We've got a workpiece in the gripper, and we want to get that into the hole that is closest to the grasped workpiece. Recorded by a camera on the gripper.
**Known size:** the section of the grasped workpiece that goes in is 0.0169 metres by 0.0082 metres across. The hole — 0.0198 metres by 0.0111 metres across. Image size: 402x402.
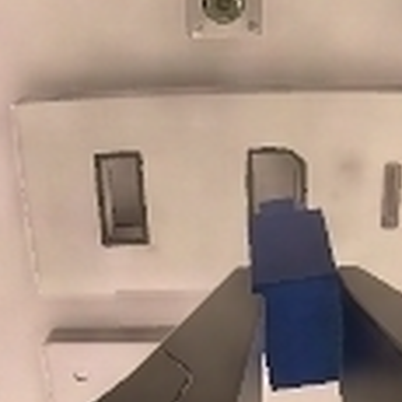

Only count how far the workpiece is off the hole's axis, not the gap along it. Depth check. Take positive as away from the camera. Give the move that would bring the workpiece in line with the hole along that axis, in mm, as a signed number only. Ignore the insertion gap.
+6.1
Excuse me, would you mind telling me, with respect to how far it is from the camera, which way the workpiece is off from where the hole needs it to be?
Too near the camera
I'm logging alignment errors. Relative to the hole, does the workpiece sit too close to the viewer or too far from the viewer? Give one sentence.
It sits too close to the viewer.
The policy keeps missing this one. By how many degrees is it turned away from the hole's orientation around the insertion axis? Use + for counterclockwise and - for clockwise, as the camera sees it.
9°
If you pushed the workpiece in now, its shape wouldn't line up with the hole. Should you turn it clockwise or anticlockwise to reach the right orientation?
Turn it clockwise.
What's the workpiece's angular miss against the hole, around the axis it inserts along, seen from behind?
9 degrees counterclockwise
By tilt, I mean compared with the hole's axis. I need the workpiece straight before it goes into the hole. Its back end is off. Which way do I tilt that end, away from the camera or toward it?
Toward the camera.
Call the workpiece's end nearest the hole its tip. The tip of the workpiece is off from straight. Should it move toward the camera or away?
away
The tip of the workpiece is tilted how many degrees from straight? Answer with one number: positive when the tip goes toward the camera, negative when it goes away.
+9°
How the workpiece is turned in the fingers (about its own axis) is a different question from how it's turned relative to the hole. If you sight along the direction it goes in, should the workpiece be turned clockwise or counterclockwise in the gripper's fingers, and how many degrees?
Clockwise, 9 degrees
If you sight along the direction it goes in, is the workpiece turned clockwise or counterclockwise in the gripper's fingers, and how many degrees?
Counterclockwise, 9 degrees
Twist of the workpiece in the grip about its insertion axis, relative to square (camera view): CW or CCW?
CCW
